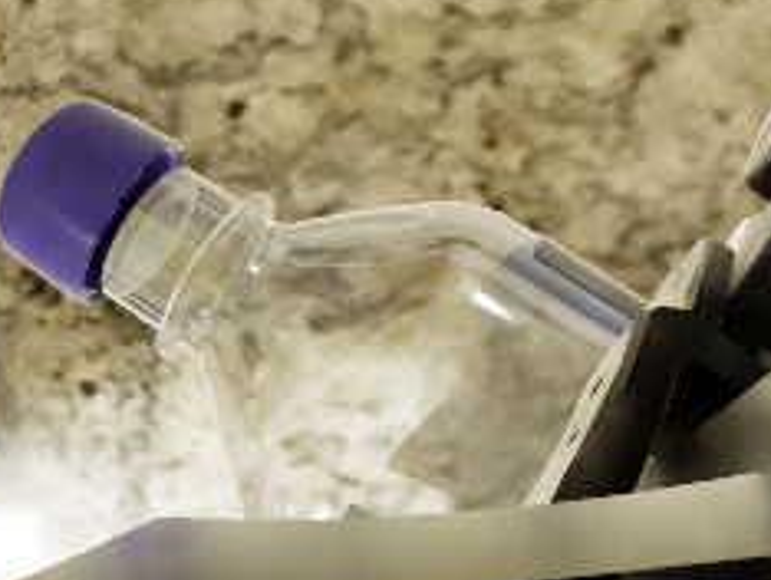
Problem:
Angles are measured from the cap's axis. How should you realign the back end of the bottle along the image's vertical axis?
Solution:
Tilt it up
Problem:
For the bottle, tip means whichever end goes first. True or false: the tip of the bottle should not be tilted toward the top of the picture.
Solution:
True
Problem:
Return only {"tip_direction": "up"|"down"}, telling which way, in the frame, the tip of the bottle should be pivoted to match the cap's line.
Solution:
{"tip_direction": "down"}
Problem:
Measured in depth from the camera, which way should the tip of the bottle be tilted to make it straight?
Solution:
Toward the camera
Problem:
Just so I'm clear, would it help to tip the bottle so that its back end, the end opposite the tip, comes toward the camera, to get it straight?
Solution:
No
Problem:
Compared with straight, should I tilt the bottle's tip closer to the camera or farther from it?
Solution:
Closer to the camera.
